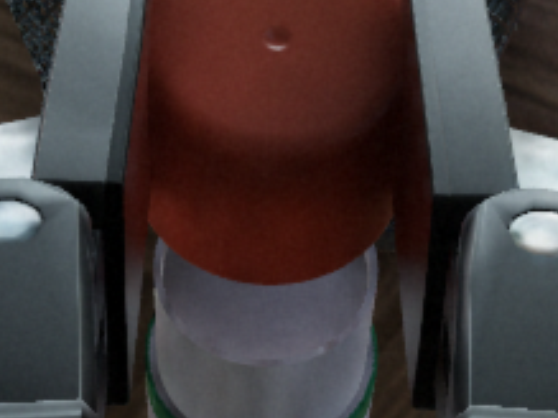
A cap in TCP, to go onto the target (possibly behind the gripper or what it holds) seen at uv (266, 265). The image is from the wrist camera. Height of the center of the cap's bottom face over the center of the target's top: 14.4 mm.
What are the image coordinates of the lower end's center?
(268,168)
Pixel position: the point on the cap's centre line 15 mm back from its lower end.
(274,80)
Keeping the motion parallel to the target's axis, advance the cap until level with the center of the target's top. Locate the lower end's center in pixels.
(264,243)
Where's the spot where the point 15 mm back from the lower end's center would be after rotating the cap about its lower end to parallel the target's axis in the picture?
(272,79)
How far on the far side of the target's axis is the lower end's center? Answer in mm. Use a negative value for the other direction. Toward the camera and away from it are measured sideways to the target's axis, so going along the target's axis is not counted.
2.6
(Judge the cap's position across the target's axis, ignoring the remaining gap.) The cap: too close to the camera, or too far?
Too far
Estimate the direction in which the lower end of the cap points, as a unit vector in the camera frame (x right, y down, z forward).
[-0.07, 0.54, 0.84]
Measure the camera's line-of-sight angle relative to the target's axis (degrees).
30 deg
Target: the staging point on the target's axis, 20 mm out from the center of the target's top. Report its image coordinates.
(271,160)
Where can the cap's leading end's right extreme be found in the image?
(401,176)
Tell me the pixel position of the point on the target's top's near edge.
(261,367)
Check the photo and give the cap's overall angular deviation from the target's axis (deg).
1 deg
